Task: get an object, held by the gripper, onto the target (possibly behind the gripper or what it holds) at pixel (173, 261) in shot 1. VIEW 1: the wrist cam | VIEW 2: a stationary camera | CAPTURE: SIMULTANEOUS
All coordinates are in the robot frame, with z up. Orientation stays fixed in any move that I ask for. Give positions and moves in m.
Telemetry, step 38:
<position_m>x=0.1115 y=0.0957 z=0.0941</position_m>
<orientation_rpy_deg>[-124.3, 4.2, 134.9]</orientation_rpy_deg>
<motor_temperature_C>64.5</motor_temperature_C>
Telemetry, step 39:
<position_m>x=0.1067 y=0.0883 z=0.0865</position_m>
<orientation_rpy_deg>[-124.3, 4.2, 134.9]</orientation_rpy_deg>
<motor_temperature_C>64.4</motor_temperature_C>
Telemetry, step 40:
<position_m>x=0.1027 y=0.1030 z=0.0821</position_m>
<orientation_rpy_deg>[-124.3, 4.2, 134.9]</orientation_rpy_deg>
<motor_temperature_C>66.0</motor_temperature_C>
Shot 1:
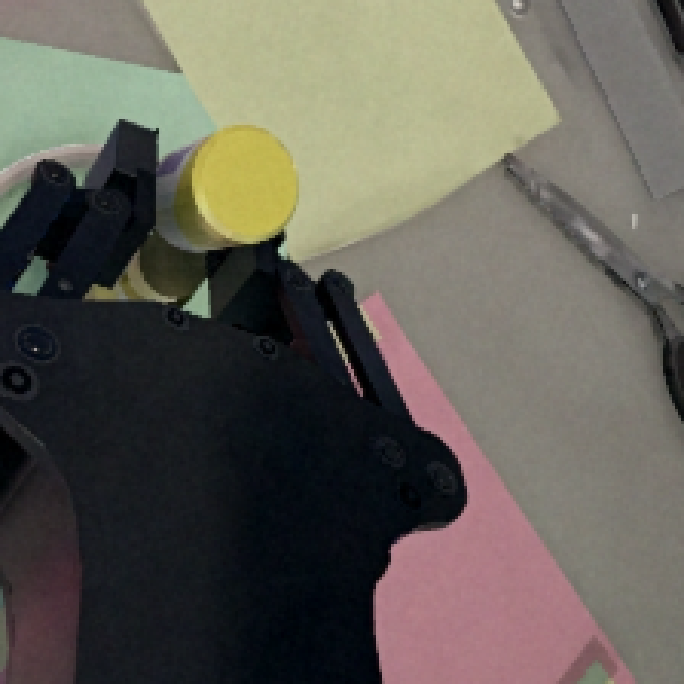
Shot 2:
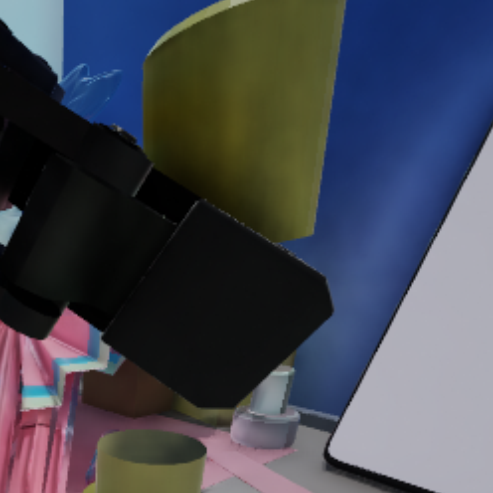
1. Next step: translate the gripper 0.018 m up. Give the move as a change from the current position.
x=0.0000 y=0.0000 z=0.0180
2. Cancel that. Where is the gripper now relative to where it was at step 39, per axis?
x=-0.0040 y=0.0147 z=-0.0044
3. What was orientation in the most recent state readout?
[-124.3, 4.2, 134.9]
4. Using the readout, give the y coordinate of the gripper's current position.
0.1030 m
